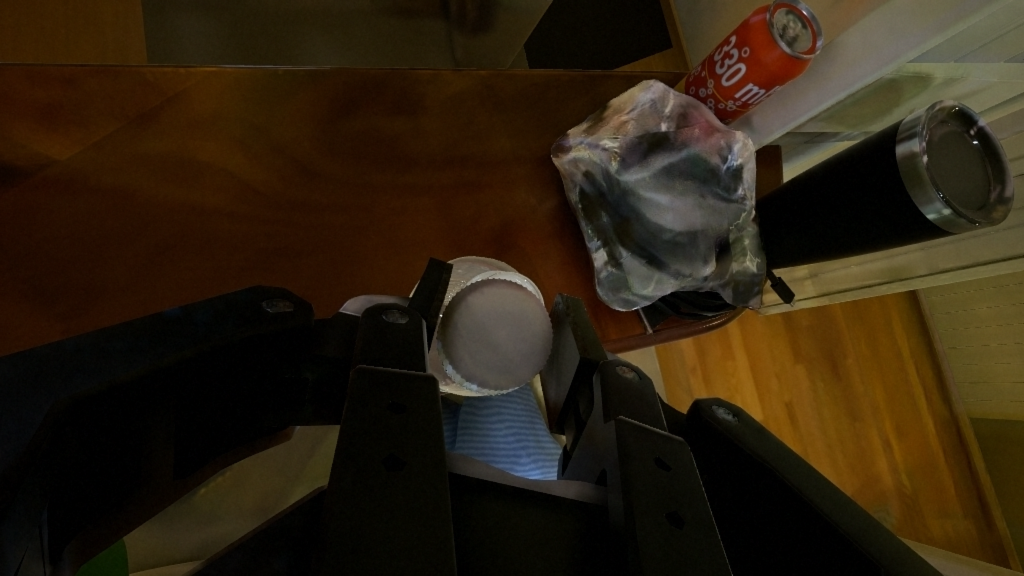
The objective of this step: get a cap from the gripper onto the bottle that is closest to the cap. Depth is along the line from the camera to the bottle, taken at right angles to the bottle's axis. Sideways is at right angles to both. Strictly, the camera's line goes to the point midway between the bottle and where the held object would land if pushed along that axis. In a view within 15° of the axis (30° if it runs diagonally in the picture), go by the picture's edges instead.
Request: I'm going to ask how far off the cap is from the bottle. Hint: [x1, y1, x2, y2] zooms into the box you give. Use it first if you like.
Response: [320, 260, 580, 520]
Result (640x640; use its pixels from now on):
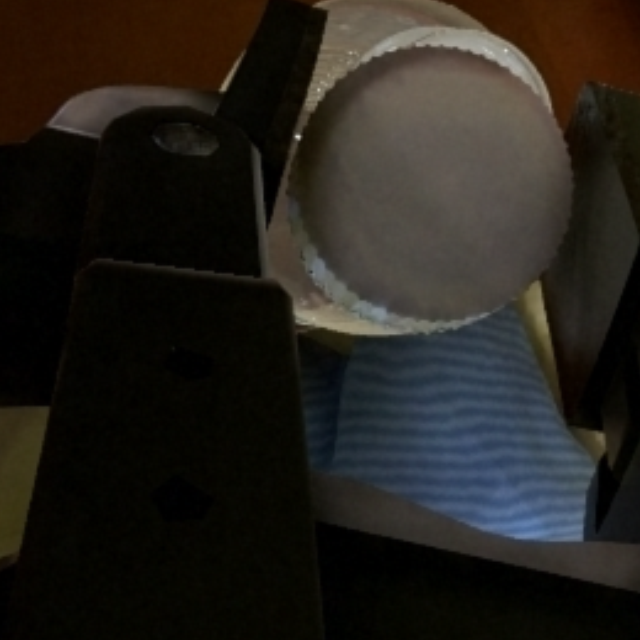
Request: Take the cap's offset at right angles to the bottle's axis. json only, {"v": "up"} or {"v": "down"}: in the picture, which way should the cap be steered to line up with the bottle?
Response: {"v": "up"}
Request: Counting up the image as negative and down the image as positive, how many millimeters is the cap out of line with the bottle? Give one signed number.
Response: +7 mm
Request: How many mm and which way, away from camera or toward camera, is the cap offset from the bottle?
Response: 16 mm toward the camera.
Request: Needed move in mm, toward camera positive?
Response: -16 mm
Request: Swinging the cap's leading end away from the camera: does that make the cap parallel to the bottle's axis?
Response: no
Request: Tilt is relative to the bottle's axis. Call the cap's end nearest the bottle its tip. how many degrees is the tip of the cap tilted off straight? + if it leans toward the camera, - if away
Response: -3°
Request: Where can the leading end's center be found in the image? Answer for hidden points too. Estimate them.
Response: x=417, y=201
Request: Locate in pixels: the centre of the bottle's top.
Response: x=468, y=116
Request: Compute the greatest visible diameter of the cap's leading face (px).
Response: 262 px
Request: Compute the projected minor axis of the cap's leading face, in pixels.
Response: 254 px
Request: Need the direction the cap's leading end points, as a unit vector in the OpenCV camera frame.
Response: [-0.19, 0.28, 0.94]
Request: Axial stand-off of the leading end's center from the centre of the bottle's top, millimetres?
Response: 18 mm
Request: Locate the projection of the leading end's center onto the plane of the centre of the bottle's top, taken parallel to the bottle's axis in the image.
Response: x=384, y=212
